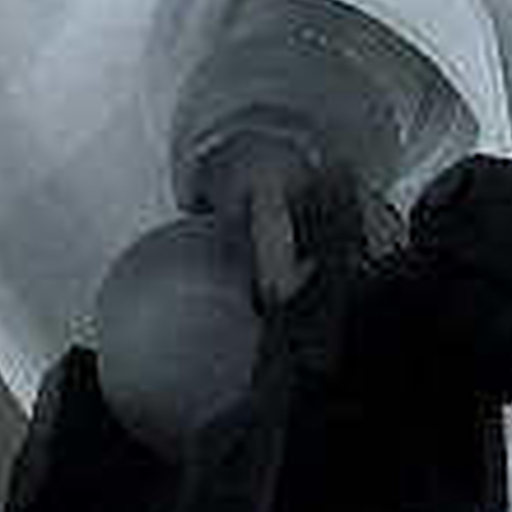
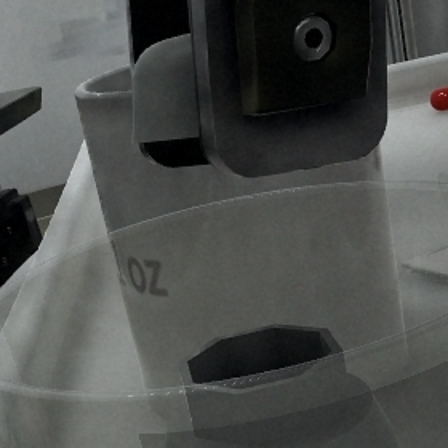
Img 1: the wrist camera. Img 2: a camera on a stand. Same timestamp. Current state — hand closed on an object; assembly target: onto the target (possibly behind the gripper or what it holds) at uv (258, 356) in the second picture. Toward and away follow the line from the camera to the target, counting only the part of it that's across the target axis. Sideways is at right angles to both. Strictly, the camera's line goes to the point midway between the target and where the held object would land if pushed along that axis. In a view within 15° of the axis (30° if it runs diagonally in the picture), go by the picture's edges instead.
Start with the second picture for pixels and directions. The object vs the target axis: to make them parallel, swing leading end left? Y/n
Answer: no
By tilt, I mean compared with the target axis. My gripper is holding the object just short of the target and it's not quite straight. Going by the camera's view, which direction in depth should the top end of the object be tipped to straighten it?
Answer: Toward the camera
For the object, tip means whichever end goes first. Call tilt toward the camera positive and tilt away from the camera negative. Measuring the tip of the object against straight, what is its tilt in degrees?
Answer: +10°
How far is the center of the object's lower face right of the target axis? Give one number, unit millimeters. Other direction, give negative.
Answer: 4.1
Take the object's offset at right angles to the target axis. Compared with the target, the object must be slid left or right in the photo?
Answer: Left
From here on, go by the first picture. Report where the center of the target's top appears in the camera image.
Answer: (259, 198)
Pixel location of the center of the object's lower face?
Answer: (214, 325)
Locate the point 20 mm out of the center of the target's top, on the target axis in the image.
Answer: (231, 252)
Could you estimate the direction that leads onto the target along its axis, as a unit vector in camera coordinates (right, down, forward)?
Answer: [0.14, -0.31, 0.94]
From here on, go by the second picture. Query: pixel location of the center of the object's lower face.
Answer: (245, 131)
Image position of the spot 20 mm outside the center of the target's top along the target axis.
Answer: (233, 227)
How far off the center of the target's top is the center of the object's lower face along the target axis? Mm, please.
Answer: 33.2 mm
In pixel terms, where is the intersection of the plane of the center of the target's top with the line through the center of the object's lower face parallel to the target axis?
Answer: (286, 355)
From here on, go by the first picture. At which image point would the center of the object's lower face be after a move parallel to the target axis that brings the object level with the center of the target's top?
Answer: (262, 225)
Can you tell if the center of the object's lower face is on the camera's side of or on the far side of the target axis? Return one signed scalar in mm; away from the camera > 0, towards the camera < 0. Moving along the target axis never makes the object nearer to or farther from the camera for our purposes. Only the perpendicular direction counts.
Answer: 3.8
